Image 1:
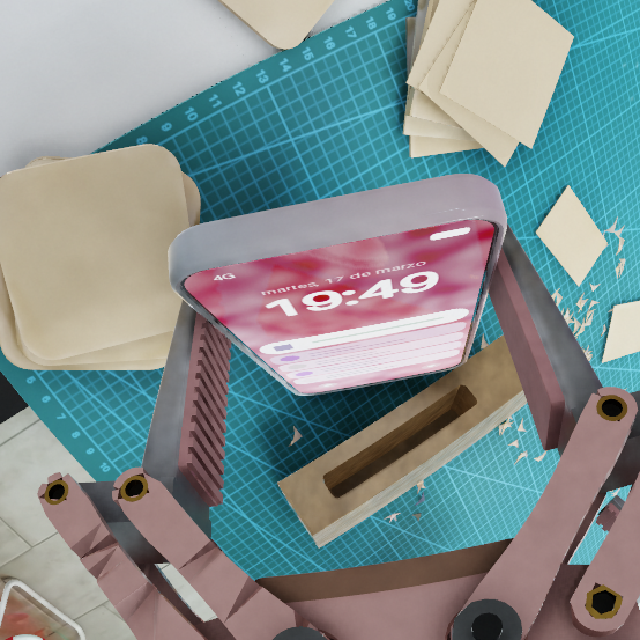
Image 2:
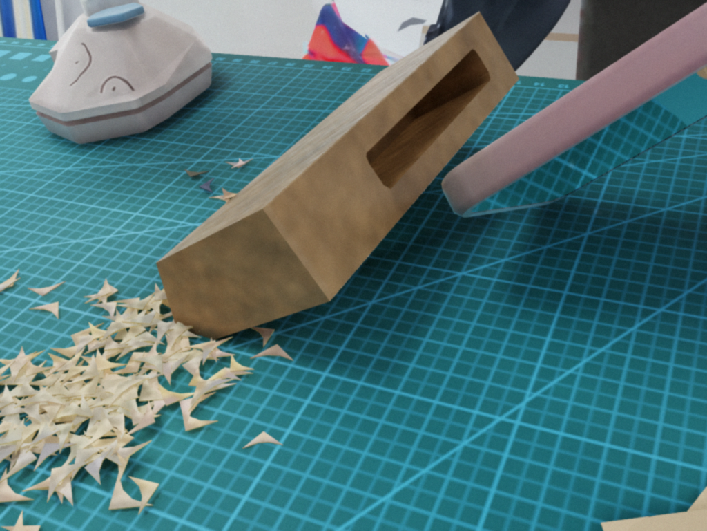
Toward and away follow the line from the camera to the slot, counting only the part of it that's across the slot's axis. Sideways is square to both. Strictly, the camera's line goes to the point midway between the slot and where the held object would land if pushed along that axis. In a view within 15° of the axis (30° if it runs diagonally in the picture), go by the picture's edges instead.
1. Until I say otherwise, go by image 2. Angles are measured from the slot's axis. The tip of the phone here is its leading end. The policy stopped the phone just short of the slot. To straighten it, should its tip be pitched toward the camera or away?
Its tip should be pitched away from the camera.
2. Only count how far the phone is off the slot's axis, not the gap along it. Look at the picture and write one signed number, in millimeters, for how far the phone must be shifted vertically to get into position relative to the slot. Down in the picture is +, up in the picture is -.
-30 mm
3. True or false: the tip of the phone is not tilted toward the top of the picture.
True
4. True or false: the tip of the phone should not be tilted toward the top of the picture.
False
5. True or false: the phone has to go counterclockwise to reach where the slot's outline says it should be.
True.
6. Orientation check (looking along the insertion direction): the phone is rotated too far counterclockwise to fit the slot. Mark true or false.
False
